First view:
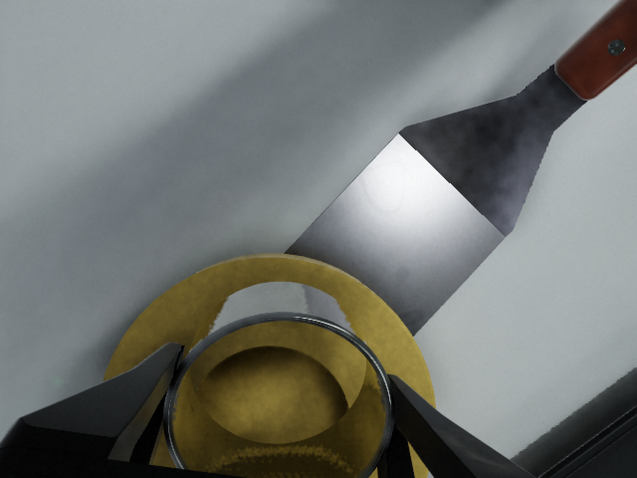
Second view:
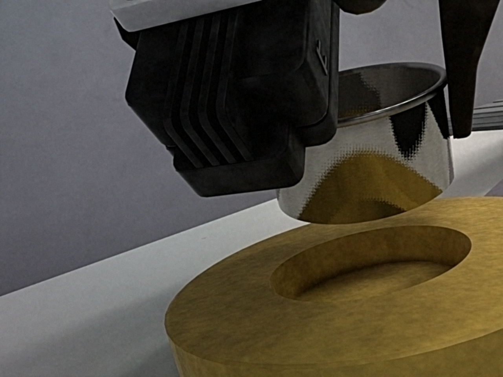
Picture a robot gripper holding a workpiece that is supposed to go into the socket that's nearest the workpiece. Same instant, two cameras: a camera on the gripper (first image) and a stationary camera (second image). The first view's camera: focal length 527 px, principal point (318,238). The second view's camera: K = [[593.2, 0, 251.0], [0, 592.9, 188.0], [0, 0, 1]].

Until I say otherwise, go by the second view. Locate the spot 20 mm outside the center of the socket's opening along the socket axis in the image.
(352,201)
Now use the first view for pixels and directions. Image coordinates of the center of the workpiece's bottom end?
(279,366)
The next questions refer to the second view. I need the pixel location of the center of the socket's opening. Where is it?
(366,259)
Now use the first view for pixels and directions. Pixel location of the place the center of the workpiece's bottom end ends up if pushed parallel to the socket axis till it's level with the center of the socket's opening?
(280,352)
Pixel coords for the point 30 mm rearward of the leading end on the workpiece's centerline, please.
(280,411)
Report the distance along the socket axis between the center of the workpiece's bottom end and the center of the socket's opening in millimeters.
19.3 mm
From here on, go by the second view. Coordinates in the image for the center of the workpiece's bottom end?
(363,182)
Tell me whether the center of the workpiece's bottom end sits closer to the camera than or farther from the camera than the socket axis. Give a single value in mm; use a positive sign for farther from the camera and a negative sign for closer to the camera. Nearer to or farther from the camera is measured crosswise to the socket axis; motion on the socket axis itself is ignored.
30.3
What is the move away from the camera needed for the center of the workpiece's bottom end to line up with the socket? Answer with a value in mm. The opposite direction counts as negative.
-30.3
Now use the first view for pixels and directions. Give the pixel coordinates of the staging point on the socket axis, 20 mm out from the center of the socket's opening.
(267,448)
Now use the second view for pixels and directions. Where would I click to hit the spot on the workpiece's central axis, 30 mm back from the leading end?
(348,106)
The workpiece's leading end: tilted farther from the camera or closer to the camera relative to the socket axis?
Farther
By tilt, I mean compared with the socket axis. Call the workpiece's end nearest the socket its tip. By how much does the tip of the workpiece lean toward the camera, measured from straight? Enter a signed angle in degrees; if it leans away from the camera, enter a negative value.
-11°
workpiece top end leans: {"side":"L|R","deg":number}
{"side":"R","deg":2}
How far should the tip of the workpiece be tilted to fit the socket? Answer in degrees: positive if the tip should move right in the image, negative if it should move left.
+2°
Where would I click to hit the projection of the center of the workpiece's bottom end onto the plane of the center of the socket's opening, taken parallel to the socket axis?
(374,231)
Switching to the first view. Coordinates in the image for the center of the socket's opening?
(269,427)
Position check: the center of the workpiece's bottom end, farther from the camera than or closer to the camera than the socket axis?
Closer
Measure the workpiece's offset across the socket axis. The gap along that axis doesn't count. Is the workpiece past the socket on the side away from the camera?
No
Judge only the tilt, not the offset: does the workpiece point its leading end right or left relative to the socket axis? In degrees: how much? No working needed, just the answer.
Left, 3°
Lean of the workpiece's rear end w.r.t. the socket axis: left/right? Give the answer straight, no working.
Right
